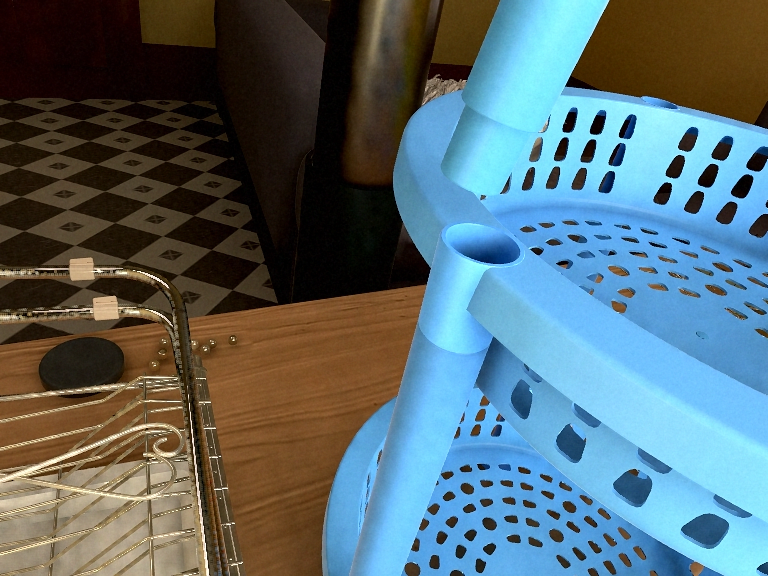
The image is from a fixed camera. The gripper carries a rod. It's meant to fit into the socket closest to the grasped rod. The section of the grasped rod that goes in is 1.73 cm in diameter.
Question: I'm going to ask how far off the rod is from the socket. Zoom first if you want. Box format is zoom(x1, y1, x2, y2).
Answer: zoom(370, 50, 720, 400)
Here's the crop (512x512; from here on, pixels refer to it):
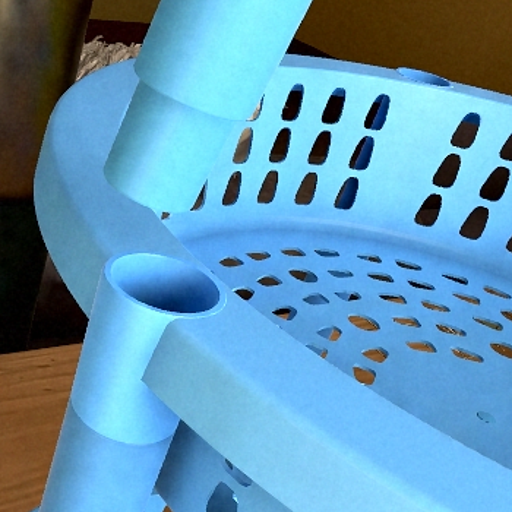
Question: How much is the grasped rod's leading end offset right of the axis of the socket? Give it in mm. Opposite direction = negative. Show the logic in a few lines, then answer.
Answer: Bottom at (146, 189), socket at (165, 281)
Gap along the axis ≈ 13.1 mm
Pushed straight in, it lands at (128, 253)
Its miss has a component of 43.6 px left
Scale that way ≈ 5.52 px/mm
Offset = 43.6 / 5.52 = 7.9 mm
So: -7.9
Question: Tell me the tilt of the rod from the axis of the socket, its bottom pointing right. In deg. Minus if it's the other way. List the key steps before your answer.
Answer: Bottom at (146, 189)
20 mm back along its center line: (196, 81)
If it were straight, that would be at (179, 77)
The difference has a component of 18.1 px right
At about 6.15 px/mm, that's 18.1 / 6.15 = 2.9 mm
Its tail end leans asin(2.9 / 20) = 8° that way, so its bottom points left
So: -8
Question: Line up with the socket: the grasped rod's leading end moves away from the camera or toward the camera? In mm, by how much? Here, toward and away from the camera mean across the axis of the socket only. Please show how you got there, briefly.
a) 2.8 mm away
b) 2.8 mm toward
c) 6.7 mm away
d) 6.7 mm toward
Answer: Bottom at (146, 189), socket at (165, 281)
Gap along the axis ≈ 13.1 mm
Pushed straight in, it lands at (128, 253)
Its miss has a component of 16.9 px away from the camera
Scale that way ≈ 2.51 px/mm
Offset = 16.9 / 2.51 = 6.7 mm
So: d
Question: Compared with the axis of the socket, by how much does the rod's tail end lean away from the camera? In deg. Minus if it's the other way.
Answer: 3
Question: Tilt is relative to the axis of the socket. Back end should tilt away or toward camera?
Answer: toward
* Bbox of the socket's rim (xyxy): [111, 254, 218, 312]
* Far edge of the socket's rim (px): (171, 258)
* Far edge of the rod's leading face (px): (152, 174)
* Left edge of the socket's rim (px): (112, 266)
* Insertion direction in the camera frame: [-0.17, 0.80, 0.57]
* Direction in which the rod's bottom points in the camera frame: [-0.33, 0.78, 0.54]
